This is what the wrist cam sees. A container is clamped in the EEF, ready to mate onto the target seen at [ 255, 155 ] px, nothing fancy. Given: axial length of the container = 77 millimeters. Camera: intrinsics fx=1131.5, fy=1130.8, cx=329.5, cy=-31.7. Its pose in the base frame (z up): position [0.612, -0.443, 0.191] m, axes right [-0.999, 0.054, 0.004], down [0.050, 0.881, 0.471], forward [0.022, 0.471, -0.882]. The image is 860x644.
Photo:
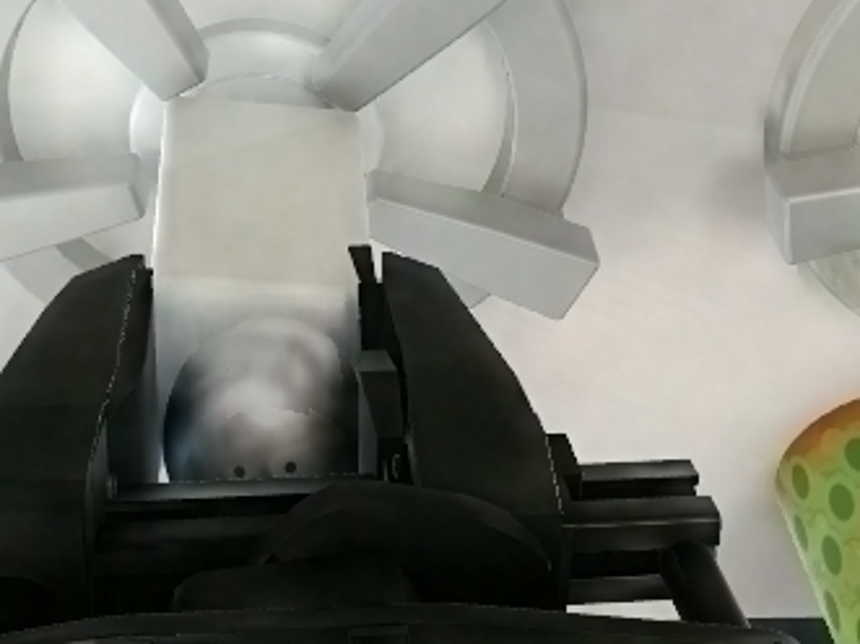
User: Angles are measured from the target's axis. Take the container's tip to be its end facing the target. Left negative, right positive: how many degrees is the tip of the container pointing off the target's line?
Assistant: -2°
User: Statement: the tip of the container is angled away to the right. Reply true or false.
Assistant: false
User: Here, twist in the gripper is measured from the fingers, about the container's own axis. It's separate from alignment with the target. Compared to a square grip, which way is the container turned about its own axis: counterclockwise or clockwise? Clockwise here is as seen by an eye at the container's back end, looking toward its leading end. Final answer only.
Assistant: Clockwise
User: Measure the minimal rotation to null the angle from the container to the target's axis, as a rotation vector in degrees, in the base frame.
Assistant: [-12, 4, 0]
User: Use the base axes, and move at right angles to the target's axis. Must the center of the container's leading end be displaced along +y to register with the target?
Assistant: Yes
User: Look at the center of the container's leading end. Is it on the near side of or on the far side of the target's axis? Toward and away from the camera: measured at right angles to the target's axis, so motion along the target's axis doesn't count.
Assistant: Near side
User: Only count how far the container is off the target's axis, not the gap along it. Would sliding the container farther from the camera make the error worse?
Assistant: No
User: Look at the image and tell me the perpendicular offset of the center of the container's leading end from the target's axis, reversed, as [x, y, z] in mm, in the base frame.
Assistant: [1.0, 3.1, 0.0]
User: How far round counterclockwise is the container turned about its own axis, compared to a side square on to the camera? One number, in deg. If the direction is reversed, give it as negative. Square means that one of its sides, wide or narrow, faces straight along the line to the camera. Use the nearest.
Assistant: -6
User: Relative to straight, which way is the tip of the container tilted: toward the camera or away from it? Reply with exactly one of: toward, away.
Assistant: away
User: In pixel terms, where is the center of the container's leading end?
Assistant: [254, 190]
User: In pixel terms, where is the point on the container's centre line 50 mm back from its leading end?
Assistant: [254, 356]
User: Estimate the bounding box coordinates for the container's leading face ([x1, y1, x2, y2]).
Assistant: [151, 93, 361, 282]
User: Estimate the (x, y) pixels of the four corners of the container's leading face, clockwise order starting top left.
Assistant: [166, 93], [361, 110], [337, 282], [151, 268]
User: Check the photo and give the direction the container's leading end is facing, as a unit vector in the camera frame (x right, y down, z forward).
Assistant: [-0.06, -0.27, 0.96]
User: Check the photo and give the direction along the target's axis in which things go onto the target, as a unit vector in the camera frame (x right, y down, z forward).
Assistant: [0.00, -0.47, 0.88]
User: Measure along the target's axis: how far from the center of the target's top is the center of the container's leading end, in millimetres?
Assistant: 14.6 mm
